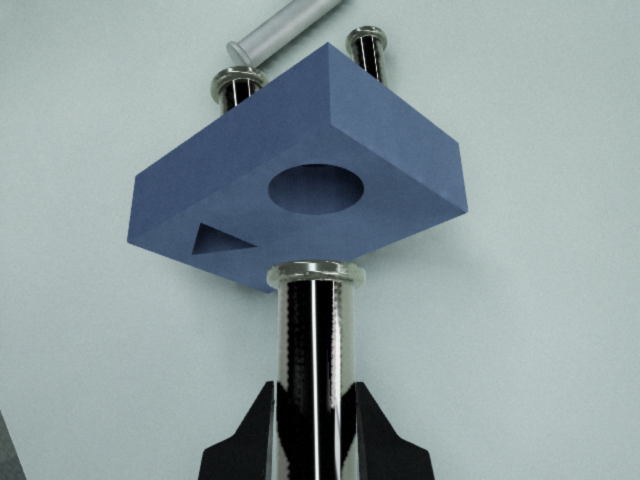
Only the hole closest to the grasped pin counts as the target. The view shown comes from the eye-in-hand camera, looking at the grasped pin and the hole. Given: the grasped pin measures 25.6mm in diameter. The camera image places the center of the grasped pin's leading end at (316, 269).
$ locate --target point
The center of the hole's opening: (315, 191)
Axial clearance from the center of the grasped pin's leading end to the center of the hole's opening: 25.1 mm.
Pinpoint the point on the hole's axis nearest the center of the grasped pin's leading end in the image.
(317, 272)
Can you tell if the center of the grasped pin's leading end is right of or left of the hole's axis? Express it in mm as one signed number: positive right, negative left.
0
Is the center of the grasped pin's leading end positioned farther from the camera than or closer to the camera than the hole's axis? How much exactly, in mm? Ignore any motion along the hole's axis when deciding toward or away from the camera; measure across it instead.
2 mm closer
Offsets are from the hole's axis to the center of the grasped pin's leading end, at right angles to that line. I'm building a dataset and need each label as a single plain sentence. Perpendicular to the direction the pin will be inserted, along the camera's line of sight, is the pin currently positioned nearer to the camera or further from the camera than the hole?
It is positioned nearer to the camera.
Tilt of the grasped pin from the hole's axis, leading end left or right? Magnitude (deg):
1 deg right
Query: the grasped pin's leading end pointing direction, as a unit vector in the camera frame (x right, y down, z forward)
[0.00, -0.97, 0.26]
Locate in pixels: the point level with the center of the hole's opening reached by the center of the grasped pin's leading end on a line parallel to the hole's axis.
(314, 187)
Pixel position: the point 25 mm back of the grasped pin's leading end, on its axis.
(316, 367)
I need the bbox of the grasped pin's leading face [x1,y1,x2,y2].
[267, 258, 365, 279]
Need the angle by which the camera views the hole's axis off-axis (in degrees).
58
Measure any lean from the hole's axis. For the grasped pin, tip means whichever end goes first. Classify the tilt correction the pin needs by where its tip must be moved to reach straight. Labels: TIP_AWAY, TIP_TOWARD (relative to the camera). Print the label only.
TIP_AWAY
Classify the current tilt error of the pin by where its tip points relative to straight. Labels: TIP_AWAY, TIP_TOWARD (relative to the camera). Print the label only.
TIP_TOWARD
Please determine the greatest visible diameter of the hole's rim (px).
96
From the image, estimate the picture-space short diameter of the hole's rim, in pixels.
51
